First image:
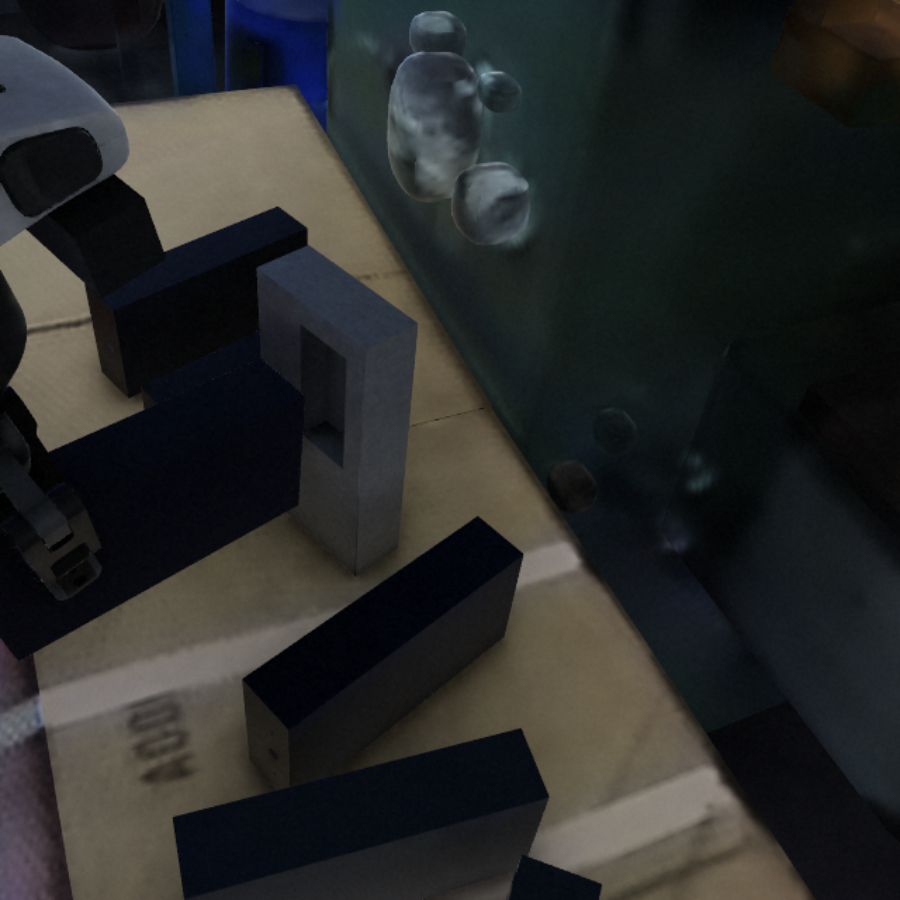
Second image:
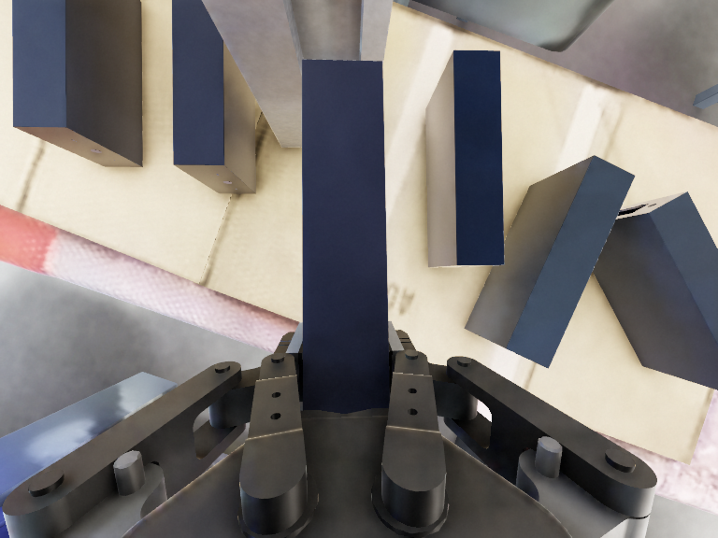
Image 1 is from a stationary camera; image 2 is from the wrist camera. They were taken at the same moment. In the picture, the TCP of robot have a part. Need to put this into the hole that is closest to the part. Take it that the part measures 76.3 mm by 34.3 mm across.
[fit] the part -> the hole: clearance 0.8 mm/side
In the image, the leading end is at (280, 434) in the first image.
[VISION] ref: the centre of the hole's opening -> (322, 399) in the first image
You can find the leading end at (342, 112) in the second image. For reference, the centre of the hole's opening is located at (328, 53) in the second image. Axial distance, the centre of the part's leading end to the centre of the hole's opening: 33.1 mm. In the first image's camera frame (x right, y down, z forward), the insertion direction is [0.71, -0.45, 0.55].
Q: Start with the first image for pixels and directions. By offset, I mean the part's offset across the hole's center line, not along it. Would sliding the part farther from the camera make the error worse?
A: No
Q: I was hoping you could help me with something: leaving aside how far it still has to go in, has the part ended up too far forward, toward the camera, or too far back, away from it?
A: forward
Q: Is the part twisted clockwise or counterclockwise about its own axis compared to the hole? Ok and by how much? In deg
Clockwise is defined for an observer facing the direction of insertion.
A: clockwise, 1°
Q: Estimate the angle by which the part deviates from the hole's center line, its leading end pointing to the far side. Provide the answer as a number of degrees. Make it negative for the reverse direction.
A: 2
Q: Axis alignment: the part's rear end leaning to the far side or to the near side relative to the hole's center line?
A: near side
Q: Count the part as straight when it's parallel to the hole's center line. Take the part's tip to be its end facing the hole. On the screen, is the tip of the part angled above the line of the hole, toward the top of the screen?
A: No
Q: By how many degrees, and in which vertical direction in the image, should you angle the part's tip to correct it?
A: 2° up
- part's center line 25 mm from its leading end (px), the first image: (239, 454)
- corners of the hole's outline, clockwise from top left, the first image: (300, 323), (346, 359), (343, 469), (301, 433)
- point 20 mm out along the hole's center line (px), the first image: (292, 415)
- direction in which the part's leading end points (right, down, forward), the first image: [0.71, -0.41, 0.58]
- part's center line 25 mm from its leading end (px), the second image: (343, 157)
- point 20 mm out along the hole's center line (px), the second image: (329, 89)
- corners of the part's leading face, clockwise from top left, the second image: (301, 58), (383, 60), (368, 146), (317, 145)
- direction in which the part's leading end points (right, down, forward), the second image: [-0.02, -1.00, 0.06]
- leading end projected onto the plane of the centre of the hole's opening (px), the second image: (341, 53)
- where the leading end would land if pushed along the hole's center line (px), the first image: (331, 406)
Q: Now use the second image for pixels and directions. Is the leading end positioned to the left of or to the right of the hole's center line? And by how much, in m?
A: right, 0.007 m
